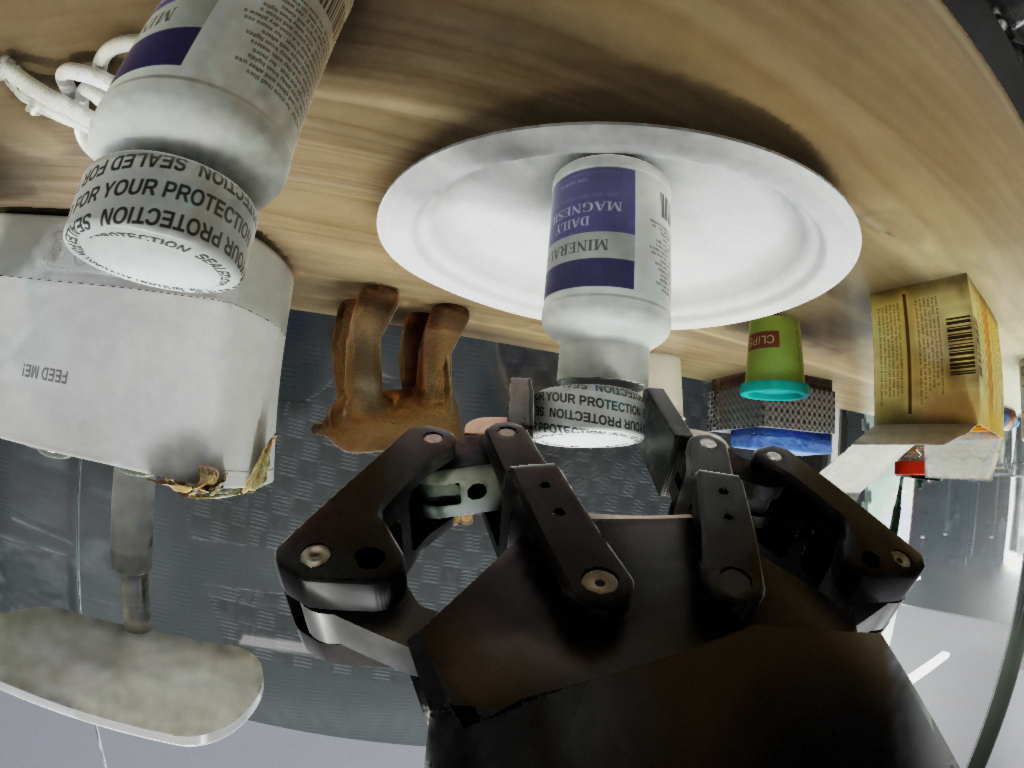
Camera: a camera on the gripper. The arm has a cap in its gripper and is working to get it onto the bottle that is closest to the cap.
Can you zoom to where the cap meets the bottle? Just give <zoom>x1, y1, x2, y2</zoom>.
<zoom>500, 320, 690, 510</zoom>
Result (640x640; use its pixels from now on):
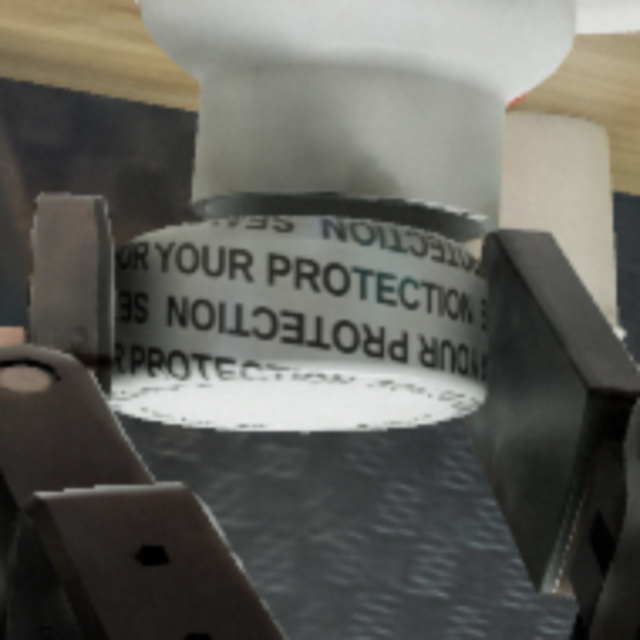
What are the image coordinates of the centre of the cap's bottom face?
[293, 260]
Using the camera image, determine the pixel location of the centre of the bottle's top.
[345, 221]
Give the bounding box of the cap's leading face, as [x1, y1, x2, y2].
[104, 210, 481, 299]
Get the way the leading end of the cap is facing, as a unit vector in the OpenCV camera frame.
[0.04, -0.97, 0.25]
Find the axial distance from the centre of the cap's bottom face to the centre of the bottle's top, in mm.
4 mm
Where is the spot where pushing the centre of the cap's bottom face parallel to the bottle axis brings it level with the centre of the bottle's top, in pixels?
[296, 217]
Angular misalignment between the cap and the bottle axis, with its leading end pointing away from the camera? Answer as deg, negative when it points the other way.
+6
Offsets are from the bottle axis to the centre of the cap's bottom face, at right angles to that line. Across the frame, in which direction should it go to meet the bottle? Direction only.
right
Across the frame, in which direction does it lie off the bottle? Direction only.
left
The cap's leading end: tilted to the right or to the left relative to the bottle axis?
Left
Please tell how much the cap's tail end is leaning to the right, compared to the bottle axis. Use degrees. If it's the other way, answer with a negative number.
+4
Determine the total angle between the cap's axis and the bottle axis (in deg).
7°
